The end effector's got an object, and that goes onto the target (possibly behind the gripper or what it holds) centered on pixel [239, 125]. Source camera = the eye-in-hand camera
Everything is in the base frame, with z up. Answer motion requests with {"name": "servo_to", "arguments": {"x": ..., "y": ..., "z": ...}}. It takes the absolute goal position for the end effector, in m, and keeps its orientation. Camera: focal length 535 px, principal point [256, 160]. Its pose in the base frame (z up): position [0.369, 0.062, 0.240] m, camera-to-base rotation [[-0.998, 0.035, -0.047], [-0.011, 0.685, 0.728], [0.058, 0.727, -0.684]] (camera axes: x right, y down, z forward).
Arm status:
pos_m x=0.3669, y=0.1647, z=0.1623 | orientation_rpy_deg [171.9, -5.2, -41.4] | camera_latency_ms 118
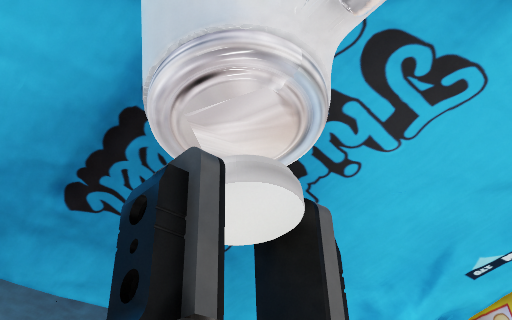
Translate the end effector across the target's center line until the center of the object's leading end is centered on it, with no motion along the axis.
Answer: {"name": "servo_to", "arguments": {"x": 0.3662, "y": 0.1741, "z": 0.1623}}
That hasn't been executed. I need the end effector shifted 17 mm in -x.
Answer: {"name": "servo_to", "arguments": {"x": 0.3499, "y": 0.1647, "z": 0.1623}}
